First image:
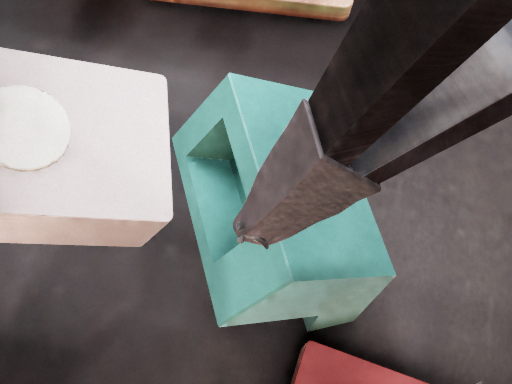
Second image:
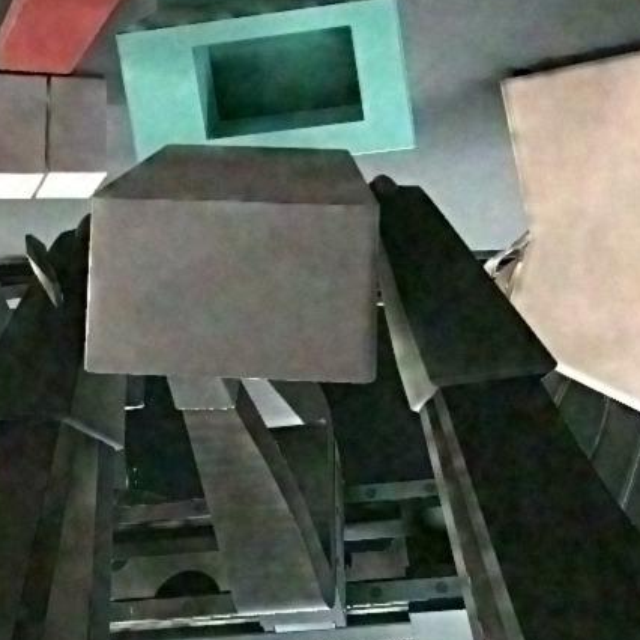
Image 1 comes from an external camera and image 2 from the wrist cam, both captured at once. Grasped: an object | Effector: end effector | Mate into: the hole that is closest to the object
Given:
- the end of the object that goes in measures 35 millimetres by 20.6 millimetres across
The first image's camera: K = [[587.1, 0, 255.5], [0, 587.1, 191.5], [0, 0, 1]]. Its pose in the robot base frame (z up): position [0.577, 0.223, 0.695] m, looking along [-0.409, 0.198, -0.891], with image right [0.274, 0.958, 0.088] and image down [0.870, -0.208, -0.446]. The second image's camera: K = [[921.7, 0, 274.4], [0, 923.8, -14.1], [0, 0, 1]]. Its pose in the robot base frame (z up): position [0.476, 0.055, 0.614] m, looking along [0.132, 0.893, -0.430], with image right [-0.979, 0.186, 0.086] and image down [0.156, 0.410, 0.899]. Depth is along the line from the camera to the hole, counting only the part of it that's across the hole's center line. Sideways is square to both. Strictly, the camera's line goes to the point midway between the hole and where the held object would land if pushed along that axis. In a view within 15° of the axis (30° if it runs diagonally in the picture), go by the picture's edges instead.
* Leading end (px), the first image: [155, 163]
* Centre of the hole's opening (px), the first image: [217, 190]
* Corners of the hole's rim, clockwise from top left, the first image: [222, 117], [255, 231], [213, 263], [185, 156]
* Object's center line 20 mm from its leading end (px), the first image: [66, 154]
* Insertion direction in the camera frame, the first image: [0.78, 0.05, 0.63]
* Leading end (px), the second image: [256, 200]
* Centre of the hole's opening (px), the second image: [277, 83]
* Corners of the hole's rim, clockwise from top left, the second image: [191, 46], [350, 24], [364, 120], [206, 140]
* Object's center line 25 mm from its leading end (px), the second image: [249, 224]
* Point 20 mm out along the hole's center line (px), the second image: [266, 104]
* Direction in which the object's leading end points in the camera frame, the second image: [0.02, 0.08, 1.00]
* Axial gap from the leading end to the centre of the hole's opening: 29 mm
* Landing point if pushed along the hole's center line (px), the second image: [273, 156]
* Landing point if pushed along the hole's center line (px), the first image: [253, 171]

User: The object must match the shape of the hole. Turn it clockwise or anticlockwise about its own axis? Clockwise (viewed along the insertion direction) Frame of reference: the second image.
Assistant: Anticlockwise

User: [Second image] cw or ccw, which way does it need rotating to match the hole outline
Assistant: ccw

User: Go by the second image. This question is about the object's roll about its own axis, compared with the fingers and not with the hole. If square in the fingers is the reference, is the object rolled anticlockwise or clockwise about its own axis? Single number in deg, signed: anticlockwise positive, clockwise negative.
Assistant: -9.7

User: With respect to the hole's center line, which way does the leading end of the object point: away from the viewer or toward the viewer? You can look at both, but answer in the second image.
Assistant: Away

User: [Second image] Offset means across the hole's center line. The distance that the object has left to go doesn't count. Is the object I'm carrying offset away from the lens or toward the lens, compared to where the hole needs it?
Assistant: It's offset away from the lens.

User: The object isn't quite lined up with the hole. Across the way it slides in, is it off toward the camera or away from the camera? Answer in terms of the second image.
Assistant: away
